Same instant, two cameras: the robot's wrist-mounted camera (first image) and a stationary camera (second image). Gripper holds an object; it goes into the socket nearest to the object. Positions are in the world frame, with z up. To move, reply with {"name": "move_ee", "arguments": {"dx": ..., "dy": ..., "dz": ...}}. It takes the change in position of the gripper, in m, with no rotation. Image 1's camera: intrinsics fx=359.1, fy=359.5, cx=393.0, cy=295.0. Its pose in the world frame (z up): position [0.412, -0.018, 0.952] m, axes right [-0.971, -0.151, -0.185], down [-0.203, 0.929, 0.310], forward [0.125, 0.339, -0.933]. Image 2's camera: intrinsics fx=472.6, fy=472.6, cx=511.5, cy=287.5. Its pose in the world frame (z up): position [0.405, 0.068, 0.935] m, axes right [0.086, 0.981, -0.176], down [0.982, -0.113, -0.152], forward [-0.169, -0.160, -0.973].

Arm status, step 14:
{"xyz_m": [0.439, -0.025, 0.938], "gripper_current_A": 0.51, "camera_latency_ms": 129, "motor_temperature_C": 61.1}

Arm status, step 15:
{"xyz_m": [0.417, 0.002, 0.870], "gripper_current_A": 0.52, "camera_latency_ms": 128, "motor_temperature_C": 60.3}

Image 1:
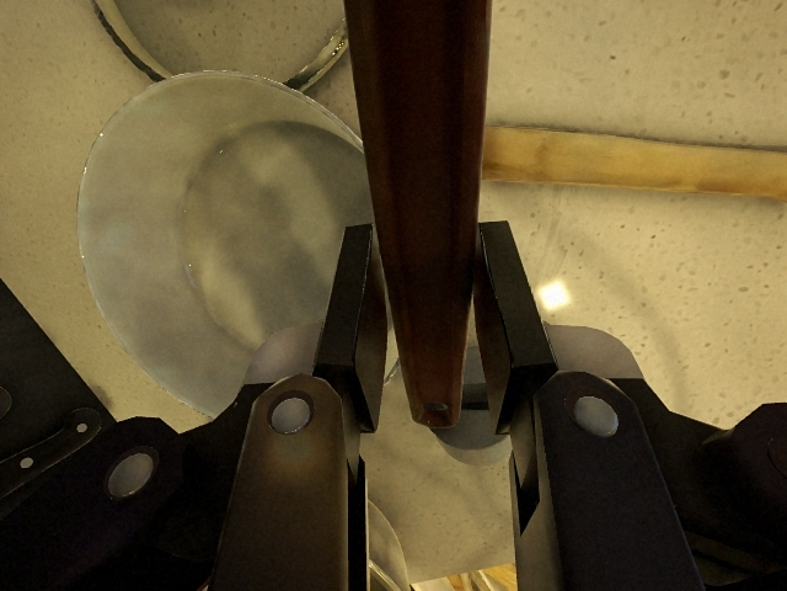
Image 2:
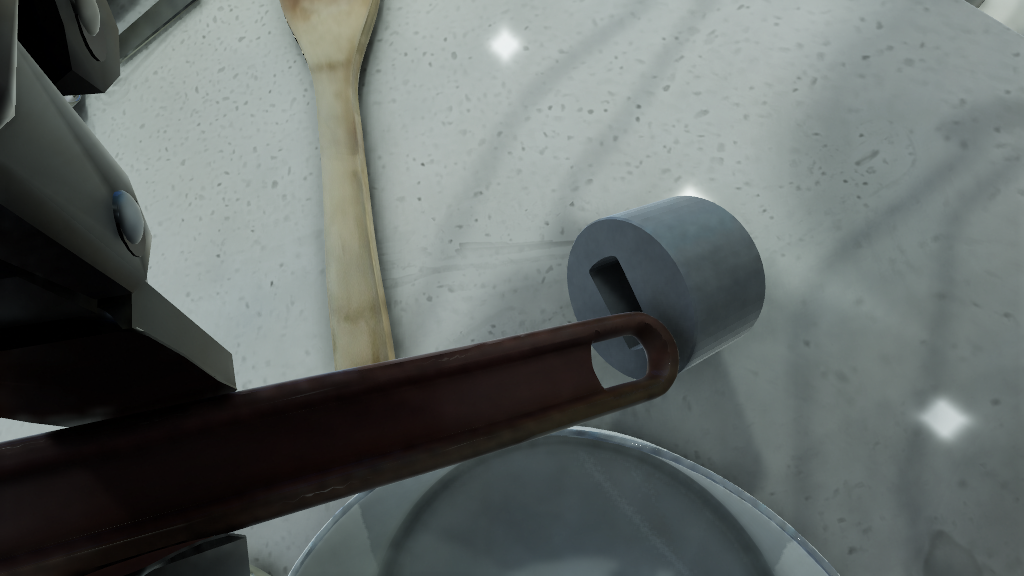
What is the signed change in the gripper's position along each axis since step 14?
[-0.022, 0.027, -0.068]

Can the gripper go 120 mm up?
{"name": "move_ee", "arguments": {"dx": 0.000, "dy": 0.000, "dz": 0.120}}
